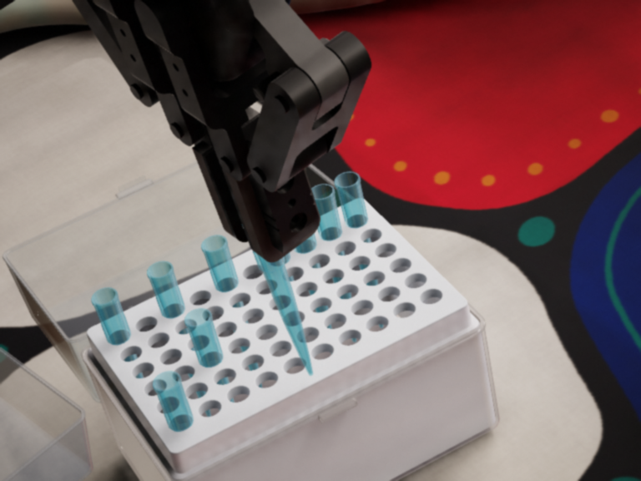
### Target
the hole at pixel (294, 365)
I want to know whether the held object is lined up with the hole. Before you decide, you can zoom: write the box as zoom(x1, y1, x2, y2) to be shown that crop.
zoom(210, 300, 360, 450)
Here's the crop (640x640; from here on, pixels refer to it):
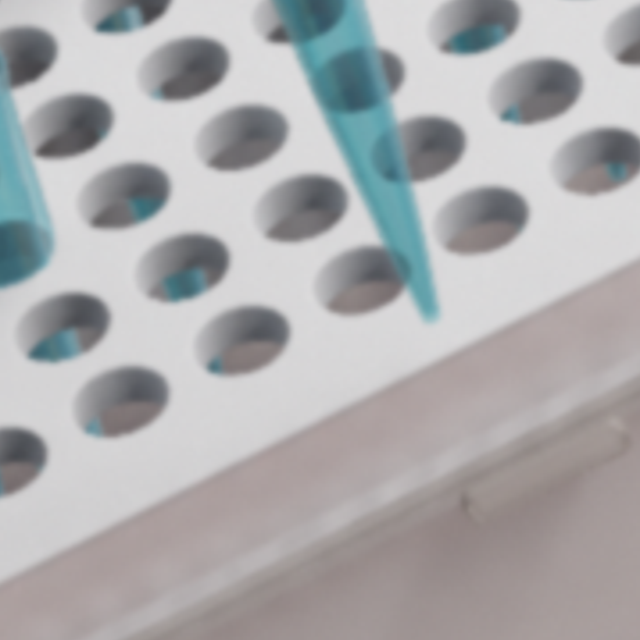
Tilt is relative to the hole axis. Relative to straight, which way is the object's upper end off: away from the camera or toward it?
Its upper end is off toward the camera.
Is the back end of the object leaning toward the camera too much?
Yes
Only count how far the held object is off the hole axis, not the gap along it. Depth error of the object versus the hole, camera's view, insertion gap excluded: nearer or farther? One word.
nearer
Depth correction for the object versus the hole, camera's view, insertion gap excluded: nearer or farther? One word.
farther
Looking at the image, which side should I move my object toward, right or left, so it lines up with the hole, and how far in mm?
Left, 4.5 mm
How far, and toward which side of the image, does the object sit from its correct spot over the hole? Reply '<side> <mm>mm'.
right 4.5mm
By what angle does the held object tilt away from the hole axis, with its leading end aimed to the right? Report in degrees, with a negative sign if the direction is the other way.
3.1
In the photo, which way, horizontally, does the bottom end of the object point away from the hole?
Right
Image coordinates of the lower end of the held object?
(431,317)
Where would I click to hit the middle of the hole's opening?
(360,279)
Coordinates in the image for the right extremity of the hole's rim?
(407,266)
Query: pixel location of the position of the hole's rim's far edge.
(351,248)
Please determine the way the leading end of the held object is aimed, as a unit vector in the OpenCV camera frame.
[0.23, 0.70, 0.68]
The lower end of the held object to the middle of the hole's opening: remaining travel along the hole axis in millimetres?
3.5 mm
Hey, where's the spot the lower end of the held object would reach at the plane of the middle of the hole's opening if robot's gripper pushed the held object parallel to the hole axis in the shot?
(440,349)
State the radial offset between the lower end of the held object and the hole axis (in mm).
11.2
